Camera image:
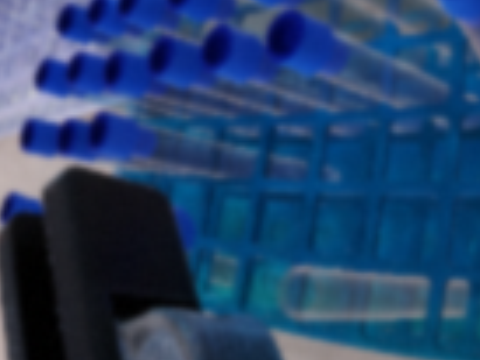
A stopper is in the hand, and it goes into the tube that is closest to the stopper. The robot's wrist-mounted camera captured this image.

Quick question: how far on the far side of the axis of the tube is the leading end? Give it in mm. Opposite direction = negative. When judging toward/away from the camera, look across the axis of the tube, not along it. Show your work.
Leading end at (177, 231), tube at (297, 292)
Gap along the axis ≈ 34.7 mm
Pushed straight in, it lands at (291, 250)
Its miss has a component of 11.4 px farther from the camera
Scale that way ≈ 3.62 px/mm
Offset = 11.4 / 3.62 = 3.1 mm
=> 3.1

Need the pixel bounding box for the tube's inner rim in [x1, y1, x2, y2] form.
[279, 270, 316, 314]

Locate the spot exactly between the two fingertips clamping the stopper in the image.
(79, 209)

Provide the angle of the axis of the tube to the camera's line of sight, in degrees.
37

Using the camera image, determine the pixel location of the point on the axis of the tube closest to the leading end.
(180, 281)
